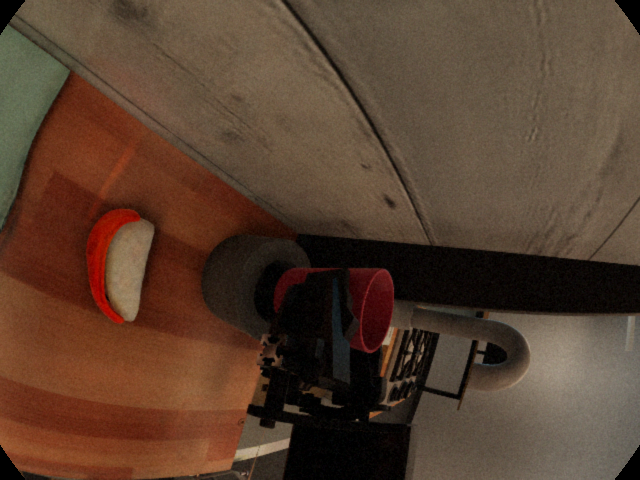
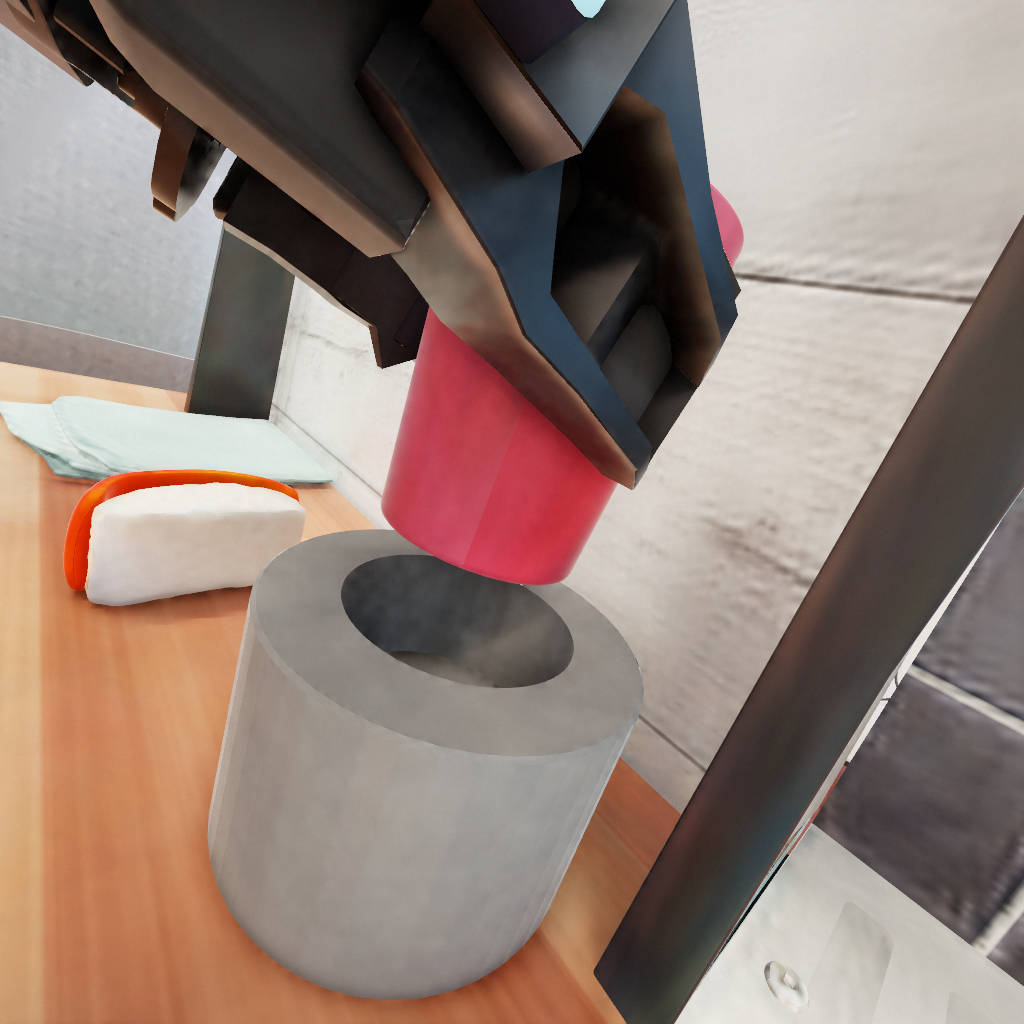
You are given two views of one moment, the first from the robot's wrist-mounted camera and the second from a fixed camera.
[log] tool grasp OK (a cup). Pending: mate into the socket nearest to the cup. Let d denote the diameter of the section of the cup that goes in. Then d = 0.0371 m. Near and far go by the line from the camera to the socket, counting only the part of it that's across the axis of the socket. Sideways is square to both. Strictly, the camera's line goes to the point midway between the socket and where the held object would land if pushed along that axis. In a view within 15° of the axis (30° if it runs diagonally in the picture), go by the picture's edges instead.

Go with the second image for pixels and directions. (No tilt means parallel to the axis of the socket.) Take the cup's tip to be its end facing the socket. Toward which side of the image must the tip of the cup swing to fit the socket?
Right
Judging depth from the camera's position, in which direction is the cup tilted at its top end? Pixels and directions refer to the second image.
Away from the camera's position
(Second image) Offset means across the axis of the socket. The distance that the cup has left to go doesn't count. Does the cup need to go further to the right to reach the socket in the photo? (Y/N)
Y
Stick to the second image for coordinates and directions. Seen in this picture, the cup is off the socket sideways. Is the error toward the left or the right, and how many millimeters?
Toward the left, 1.5 mm
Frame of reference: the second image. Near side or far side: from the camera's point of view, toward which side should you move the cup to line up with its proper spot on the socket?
Near side
